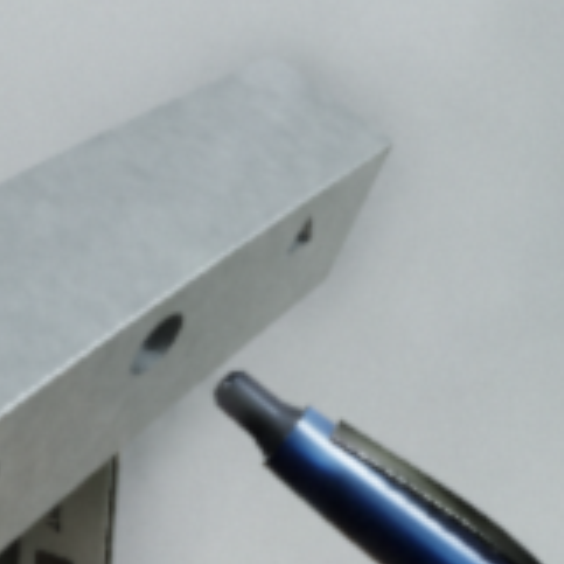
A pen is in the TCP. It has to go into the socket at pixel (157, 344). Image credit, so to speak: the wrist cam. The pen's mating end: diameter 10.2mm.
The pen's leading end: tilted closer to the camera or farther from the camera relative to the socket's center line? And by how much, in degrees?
13° closer
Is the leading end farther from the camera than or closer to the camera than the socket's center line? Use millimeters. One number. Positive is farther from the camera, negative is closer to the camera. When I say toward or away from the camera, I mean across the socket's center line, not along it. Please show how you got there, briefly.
Leading end at (220, 380), socket at (157, 344)
Gap along the axis ≈ 16.1 mm
Pushed straight in, it lands at (131, 306)
Its miss has a component of 43.8 px closer to the camera
Scale that way ≈ 2.32 px/mm
Offset = 43.8 / 2.32 = 18.9 mm
Final answer: -18.9
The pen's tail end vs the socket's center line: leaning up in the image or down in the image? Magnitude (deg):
1° down
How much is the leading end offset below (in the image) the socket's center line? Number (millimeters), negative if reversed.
-1.8
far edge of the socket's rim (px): (166, 352)
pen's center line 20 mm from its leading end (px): (338, 477)
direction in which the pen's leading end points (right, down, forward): [-0.76, -0.64, -0.11]
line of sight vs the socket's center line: 72°
